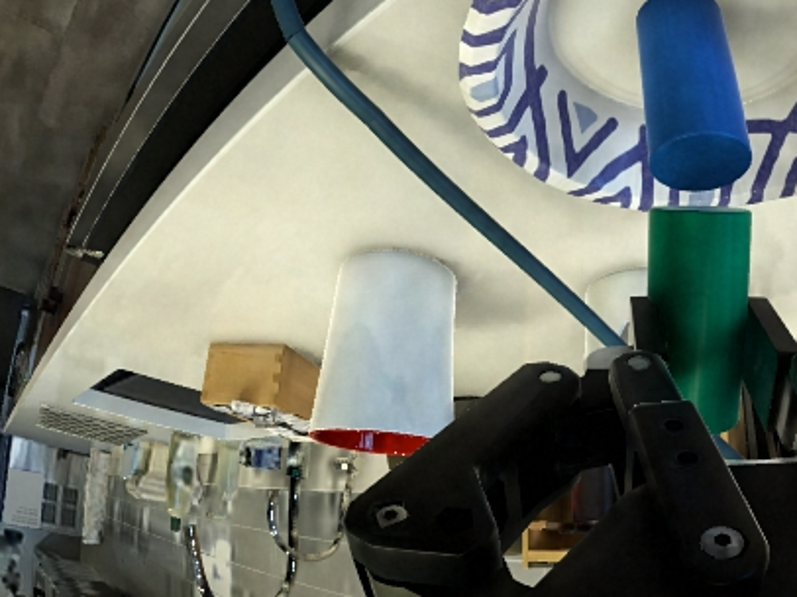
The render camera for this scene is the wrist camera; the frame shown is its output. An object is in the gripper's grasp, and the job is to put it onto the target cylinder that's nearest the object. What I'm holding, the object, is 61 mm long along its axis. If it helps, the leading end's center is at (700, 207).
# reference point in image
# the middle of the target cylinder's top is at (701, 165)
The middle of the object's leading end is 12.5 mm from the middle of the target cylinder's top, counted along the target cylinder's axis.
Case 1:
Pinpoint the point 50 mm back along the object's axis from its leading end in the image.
(693, 383)
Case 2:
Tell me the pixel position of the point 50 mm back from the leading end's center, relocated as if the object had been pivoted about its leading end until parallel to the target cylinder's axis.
(716, 389)
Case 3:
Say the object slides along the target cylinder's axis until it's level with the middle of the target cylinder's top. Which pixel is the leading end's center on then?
(695, 169)
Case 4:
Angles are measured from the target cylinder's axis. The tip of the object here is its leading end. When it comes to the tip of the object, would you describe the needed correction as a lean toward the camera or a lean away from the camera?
Away
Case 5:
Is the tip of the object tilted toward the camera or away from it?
toward
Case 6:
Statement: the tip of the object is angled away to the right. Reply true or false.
true
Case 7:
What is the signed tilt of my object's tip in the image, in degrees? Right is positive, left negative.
8°
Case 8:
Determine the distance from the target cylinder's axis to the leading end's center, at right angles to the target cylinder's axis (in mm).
2.4 mm
